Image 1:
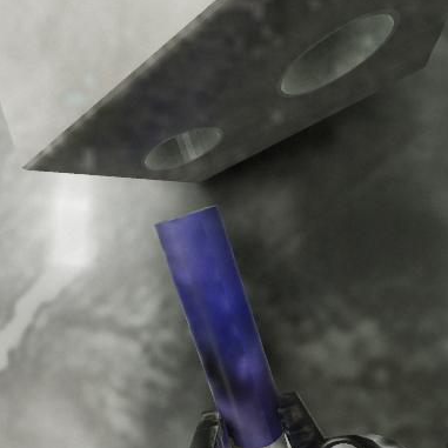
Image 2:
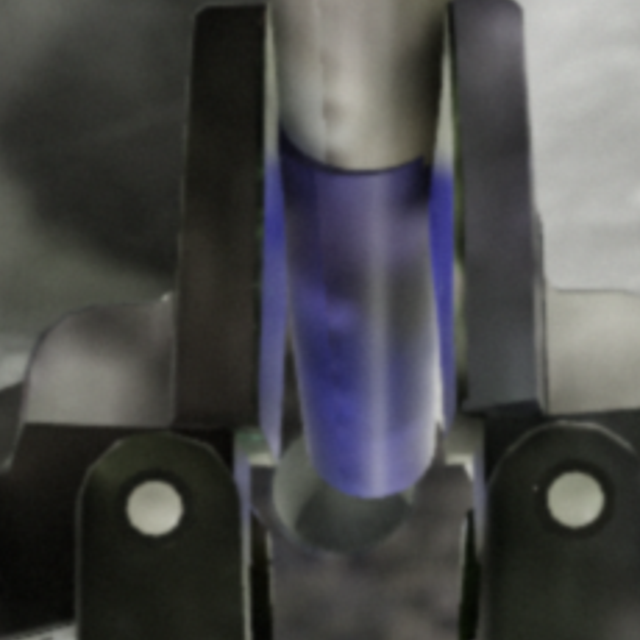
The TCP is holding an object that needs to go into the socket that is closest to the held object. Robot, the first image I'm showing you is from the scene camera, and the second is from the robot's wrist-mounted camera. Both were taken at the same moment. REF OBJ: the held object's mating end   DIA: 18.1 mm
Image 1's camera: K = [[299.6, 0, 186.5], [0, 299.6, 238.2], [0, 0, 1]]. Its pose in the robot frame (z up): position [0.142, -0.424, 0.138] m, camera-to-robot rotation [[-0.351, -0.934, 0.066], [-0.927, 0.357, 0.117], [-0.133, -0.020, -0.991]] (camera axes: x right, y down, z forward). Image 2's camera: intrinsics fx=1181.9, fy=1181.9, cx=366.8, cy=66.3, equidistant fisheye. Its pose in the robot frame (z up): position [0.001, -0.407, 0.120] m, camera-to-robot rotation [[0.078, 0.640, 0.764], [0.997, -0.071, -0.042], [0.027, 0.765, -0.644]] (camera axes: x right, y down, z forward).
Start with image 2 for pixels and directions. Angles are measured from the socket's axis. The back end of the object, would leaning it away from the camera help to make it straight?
No
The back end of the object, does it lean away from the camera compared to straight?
Yes
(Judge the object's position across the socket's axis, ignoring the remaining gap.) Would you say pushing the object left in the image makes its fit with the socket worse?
No
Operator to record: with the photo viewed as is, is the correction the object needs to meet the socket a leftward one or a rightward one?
Leftward
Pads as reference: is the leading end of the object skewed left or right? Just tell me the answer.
right
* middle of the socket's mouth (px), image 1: (182, 150)
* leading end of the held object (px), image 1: (185, 212)
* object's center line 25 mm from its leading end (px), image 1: (215, 299)
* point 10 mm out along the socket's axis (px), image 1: (195, 185)
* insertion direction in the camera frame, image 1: [-0.34, -0.94, 0.06]
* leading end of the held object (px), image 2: (370, 442)
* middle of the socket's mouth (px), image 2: (343, 485)
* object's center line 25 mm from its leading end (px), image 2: (361, 339)
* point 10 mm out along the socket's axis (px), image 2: (337, 462)
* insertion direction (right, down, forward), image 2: [0.06, 0.64, 0.76]
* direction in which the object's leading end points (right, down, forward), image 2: [0.04, 0.75, 0.66]
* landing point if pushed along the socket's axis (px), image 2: (377, 480)
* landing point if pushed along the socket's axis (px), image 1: (165, 158)
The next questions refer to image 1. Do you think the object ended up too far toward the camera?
No
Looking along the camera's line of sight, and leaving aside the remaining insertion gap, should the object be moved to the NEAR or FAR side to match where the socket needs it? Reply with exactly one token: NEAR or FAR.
NEAR
